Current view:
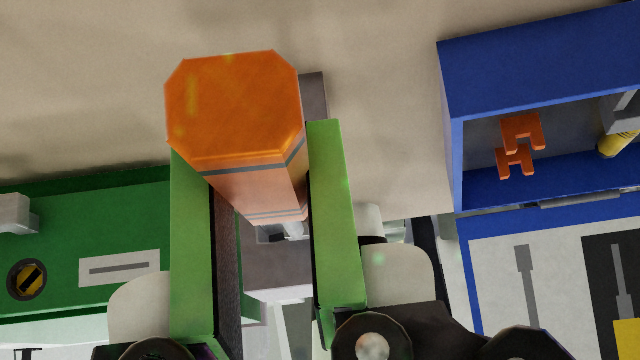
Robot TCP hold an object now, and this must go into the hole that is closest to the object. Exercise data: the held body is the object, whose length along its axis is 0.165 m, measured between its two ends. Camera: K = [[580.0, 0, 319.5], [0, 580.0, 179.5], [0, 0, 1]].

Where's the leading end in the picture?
(299, 237)
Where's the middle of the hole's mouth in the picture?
(272, 230)
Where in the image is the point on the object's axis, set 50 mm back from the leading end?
(291, 221)
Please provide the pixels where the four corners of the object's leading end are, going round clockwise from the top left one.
(288, 236), (310, 233), (310, 238), (288, 241)
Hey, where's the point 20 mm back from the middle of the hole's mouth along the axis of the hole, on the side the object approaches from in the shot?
(263, 220)
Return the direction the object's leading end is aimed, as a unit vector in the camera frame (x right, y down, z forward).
[0.02, 0.20, 0.98]
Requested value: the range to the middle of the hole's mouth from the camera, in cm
24.1 cm
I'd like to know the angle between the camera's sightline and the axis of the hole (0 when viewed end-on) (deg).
15 degrees
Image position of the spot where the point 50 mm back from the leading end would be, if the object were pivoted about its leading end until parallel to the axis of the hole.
(280, 208)
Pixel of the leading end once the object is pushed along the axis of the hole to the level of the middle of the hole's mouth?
(299, 237)
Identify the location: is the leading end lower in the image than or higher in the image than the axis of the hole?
Lower
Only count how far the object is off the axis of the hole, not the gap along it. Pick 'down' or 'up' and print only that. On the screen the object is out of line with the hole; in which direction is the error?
down
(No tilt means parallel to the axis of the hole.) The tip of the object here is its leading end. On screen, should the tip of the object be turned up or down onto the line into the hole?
down
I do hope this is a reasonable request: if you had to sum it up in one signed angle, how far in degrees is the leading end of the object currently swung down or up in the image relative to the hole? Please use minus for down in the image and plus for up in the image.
+5°
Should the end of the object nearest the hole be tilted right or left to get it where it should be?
right
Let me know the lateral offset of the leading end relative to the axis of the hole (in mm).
11.6 mm
